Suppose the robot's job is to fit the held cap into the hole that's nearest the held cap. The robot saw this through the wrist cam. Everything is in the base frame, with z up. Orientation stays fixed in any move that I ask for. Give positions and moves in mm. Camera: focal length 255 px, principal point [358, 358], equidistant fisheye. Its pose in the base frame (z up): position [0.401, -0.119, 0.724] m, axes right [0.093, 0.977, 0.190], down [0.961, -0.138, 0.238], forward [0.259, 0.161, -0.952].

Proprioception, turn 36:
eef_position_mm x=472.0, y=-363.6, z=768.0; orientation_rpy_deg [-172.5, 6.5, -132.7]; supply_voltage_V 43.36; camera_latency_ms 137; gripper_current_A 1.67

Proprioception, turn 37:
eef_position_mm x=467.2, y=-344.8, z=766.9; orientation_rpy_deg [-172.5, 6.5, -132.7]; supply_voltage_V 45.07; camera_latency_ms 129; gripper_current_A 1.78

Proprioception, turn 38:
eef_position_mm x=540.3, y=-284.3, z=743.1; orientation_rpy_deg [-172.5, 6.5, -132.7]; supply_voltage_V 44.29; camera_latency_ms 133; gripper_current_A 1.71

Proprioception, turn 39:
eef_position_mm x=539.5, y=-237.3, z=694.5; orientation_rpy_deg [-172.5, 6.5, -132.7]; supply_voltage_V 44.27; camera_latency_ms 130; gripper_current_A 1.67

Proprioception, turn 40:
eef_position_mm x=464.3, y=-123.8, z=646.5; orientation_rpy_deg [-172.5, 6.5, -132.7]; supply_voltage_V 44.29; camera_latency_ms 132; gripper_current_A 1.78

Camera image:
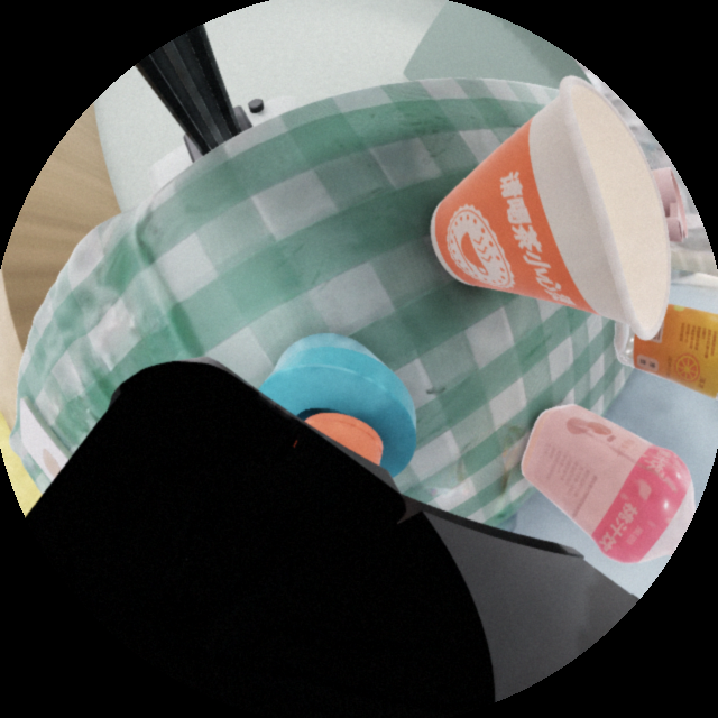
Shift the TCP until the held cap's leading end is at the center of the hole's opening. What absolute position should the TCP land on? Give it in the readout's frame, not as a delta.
x=465.8, y=-128.0, z=640.7

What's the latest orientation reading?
[-172.5, 6.5, -132.7]

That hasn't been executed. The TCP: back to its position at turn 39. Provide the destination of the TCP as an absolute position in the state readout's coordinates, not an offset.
x=539.5, y=-237.3, z=694.5
